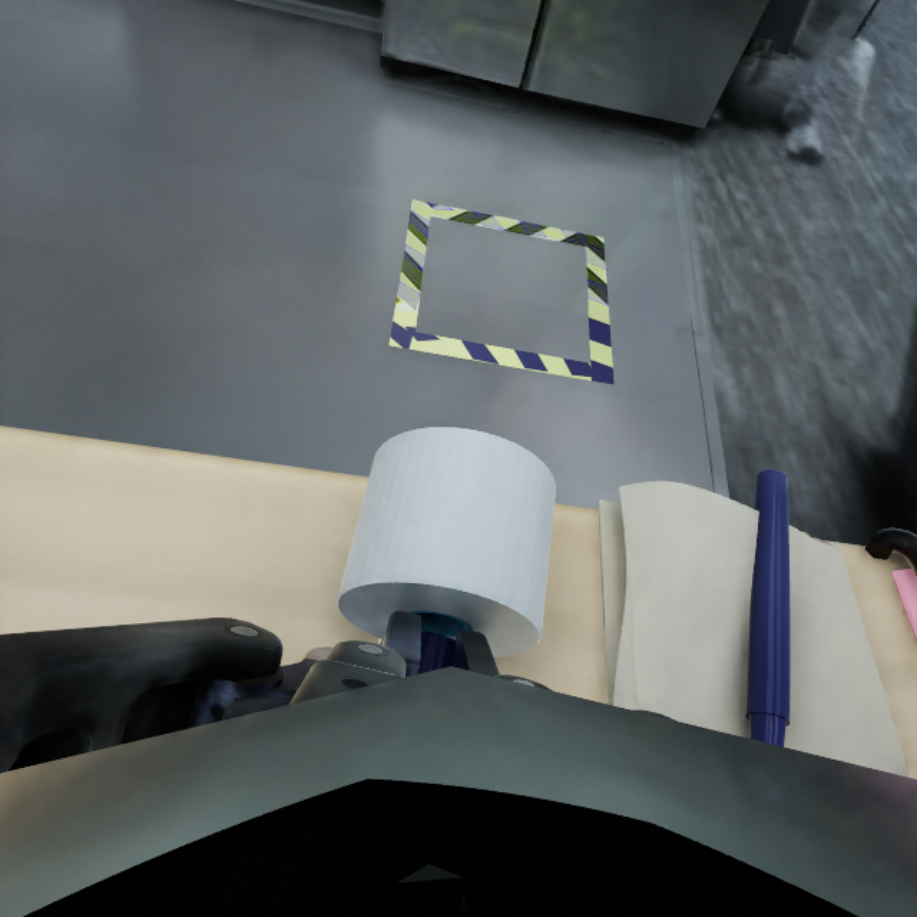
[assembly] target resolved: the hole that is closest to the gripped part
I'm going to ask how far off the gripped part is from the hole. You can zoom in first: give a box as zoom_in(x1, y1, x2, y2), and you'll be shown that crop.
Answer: zoom_in(360, 570, 510, 720)
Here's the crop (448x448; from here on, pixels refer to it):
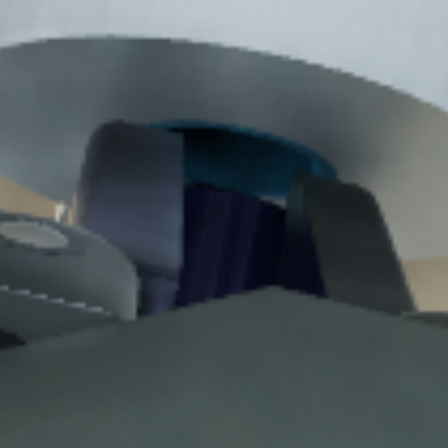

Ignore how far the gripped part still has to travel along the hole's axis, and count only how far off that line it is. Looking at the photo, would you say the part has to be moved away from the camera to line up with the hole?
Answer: No

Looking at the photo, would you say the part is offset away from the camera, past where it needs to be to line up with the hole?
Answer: Yes

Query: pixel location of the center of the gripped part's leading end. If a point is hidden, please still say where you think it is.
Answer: (223, 211)

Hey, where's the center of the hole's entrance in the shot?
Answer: (232, 161)

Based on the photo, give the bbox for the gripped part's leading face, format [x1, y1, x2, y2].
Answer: [144, 184, 303, 237]

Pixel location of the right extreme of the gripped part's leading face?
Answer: (303, 226)

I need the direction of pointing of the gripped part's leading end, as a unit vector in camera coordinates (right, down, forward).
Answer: [0.16, -0.85, 0.50]

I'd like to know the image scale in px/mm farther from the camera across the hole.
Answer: 4.6

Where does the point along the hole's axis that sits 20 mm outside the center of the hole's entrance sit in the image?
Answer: (181, 444)

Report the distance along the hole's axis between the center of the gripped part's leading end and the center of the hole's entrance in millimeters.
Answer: 3 mm

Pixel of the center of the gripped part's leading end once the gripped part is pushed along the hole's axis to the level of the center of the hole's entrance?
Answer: (230, 173)
